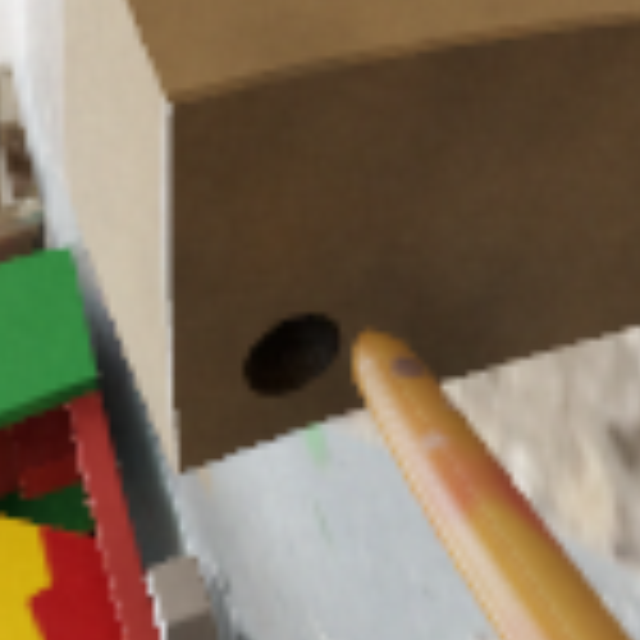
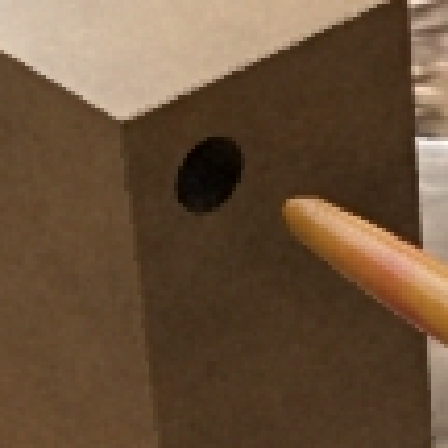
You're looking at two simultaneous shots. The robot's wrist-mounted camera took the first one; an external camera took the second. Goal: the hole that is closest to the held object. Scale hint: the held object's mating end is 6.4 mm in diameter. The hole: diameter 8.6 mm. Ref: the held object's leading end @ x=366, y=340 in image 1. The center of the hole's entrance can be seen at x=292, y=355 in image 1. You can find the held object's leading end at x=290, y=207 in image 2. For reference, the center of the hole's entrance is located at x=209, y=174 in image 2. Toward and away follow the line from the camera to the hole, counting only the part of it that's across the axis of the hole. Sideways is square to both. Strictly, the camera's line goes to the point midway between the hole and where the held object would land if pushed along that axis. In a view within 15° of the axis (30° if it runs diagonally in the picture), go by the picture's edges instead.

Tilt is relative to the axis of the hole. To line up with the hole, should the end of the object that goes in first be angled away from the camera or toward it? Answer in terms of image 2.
away
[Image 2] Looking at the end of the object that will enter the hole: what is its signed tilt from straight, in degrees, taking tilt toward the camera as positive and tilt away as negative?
3°
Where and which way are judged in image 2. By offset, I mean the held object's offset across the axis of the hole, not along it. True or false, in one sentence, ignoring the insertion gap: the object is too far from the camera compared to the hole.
True, it is too far from the camera.
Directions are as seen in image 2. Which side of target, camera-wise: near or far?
Far.
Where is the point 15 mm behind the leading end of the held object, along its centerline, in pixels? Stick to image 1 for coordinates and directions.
x=453, y=474
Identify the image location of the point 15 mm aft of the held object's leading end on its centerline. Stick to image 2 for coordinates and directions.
x=388, y=269
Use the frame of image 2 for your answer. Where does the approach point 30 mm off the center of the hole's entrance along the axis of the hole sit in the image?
x=403, y=290
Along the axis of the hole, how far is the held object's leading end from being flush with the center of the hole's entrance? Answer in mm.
6 mm
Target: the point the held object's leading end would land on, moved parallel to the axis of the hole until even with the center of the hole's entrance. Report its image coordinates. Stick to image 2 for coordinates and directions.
x=255, y=186
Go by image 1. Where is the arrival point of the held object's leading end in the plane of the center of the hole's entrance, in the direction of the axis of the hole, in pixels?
x=341, y=292
